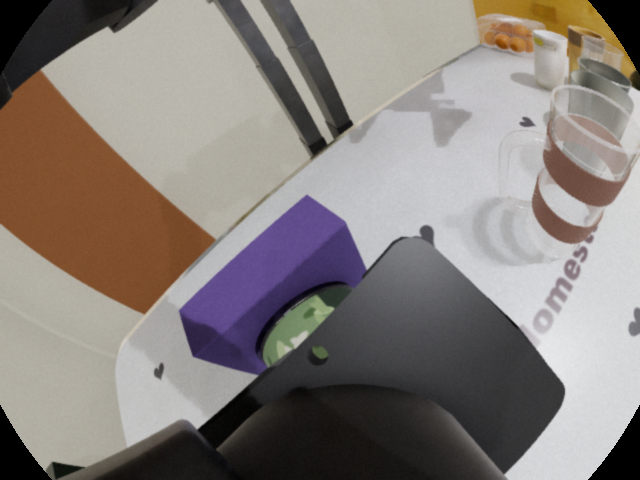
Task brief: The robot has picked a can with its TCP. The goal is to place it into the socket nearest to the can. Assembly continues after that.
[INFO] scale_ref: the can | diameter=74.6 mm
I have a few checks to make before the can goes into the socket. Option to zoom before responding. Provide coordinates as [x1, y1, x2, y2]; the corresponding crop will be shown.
[230, 200, 440, 410]
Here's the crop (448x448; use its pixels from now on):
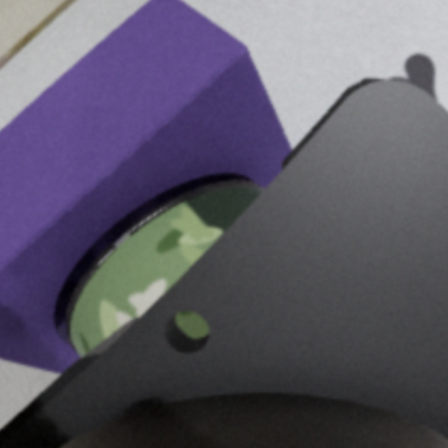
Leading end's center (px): (178, 280)
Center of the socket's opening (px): (167, 272)
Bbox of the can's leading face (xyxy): [64, 178, 275, 360]
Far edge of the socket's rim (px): (198, 308)
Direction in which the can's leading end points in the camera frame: [-0.56, -0.46, 0.69]
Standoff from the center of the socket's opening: 4.2 mm
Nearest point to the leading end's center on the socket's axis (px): (175, 281)
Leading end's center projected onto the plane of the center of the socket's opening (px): (170, 270)

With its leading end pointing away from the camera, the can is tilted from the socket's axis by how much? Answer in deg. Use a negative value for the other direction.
3

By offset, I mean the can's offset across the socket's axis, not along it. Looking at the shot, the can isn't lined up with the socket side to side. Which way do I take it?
Left

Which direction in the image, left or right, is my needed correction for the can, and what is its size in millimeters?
Left, 1.0 mm

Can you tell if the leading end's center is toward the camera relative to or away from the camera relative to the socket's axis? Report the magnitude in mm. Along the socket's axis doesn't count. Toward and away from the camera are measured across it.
Away, 0.4 mm
